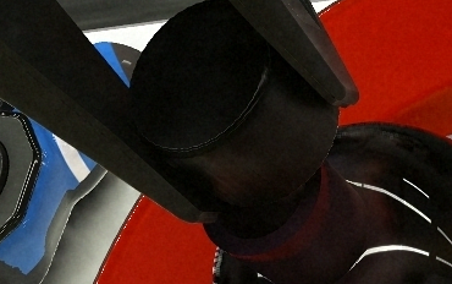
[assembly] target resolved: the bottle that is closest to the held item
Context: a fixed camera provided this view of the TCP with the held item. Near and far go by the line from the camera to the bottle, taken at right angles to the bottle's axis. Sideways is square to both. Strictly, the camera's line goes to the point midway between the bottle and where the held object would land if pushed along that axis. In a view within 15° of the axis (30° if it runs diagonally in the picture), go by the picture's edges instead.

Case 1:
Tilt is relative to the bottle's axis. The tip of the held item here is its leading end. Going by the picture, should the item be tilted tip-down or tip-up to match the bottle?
tip-down
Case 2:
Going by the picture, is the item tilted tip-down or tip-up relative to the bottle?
tip-up
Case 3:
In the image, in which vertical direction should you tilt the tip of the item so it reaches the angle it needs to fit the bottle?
Down
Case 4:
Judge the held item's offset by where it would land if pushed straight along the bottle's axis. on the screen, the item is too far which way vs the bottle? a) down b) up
b
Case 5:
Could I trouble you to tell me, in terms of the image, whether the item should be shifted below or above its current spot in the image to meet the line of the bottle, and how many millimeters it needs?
Below, 8 mm
